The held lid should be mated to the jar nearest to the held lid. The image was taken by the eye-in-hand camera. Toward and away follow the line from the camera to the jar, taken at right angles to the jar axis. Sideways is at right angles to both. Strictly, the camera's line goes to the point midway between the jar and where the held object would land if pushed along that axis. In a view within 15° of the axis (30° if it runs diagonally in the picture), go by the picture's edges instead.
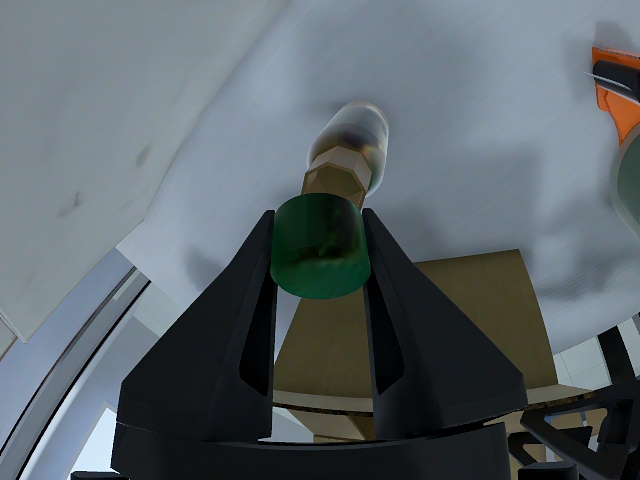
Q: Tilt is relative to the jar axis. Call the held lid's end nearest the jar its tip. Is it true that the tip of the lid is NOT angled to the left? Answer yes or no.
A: no
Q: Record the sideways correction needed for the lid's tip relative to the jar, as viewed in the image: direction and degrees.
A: Right, 20°
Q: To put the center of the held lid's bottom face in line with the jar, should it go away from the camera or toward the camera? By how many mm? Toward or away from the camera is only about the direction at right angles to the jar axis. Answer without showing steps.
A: toward, 4.2 mm
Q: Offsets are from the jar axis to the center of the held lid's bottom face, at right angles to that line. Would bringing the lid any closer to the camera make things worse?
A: No
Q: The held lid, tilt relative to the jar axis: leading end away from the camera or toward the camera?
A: toward
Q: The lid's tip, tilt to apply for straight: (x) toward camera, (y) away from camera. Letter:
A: y
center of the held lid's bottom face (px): (318, 224)
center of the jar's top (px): (332, 194)
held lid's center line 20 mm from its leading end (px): (319, 272)
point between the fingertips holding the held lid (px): (318, 220)
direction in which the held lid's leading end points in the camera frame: [-0.02, -0.80, 0.60]
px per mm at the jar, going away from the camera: 2.2
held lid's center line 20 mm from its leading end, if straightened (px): (301, 260)
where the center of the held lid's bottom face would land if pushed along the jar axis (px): (328, 201)
